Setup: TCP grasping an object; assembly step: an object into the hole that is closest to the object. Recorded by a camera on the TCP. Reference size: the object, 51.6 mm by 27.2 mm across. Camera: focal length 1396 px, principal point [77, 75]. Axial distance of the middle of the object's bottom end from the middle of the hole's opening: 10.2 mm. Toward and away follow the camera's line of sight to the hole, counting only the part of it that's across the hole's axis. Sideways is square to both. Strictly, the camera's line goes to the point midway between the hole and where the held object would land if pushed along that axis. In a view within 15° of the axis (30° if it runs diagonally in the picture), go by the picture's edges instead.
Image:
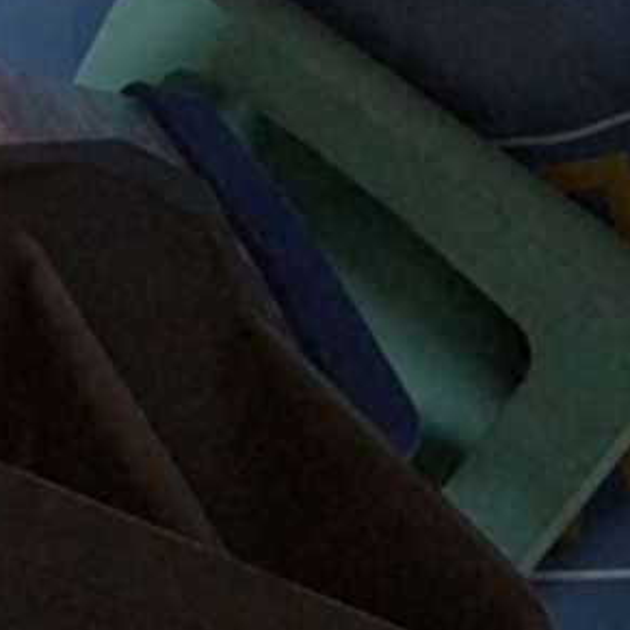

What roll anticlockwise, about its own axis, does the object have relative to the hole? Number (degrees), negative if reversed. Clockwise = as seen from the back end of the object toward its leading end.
-8
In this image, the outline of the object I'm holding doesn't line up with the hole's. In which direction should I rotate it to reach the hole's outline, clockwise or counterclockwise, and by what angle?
Counterclockwise, 8°.
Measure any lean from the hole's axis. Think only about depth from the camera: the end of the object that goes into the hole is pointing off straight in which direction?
Toward the camera
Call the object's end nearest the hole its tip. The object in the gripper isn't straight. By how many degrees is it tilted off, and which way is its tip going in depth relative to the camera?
9°, tip toward the camera
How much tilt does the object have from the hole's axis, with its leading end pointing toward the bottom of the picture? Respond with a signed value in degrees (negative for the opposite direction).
16
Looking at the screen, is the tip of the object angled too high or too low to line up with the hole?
Too low
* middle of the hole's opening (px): [285, 283]
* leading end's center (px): [246, 316]
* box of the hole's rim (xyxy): [71, 44, 555, 545]
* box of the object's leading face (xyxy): [93, 78, 451, 590]
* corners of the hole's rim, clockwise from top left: [180, 44], [555, 337], [401, 545], [71, 240]
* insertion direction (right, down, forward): [0.60, -0.03, 0.80]
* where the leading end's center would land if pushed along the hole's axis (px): [290, 301]
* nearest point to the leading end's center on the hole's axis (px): [242, 296]
